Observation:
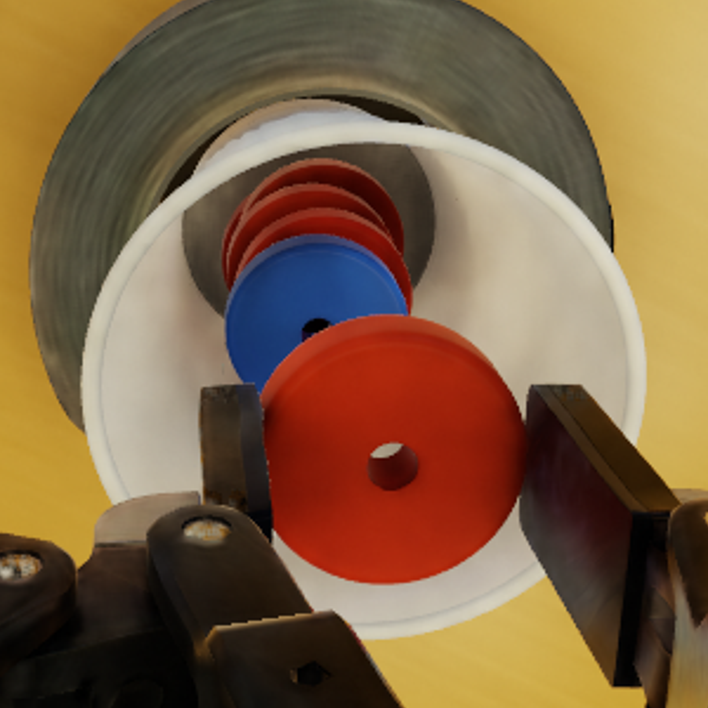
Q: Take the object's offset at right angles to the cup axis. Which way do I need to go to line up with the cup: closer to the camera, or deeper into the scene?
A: Deeper into the scene.
